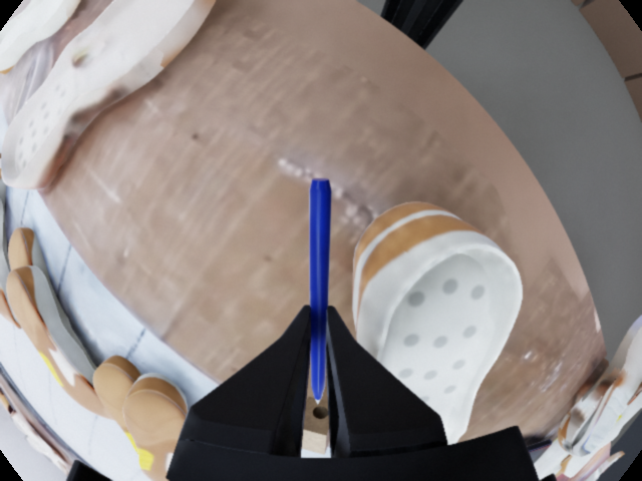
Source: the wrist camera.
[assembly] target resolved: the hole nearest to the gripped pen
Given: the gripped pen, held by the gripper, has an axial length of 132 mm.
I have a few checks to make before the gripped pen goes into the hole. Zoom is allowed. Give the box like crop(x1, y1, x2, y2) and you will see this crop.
crop(260, 330, 370, 440)
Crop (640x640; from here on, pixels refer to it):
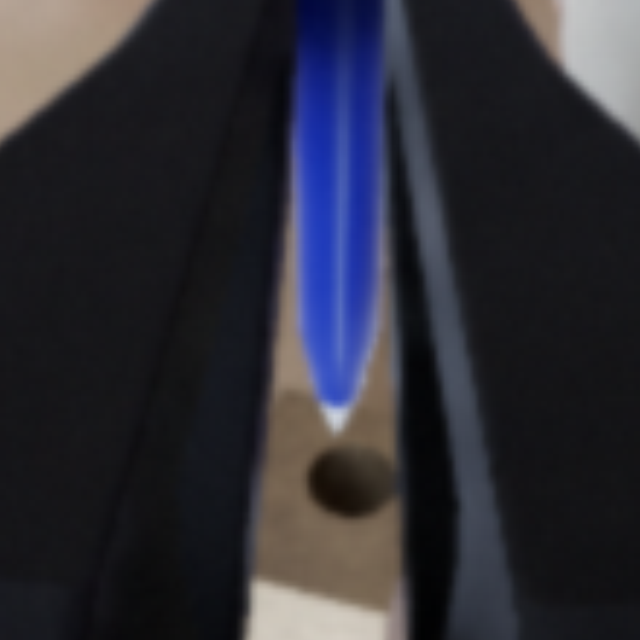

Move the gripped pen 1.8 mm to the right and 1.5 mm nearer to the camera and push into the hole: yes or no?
Yes. It's already straight, so go ahead.

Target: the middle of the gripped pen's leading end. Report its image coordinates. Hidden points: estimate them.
(337, 427)

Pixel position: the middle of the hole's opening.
(352, 480)

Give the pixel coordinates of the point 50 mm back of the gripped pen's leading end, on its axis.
(340, 124)

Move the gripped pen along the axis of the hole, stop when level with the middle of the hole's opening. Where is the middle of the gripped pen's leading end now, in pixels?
(336, 468)
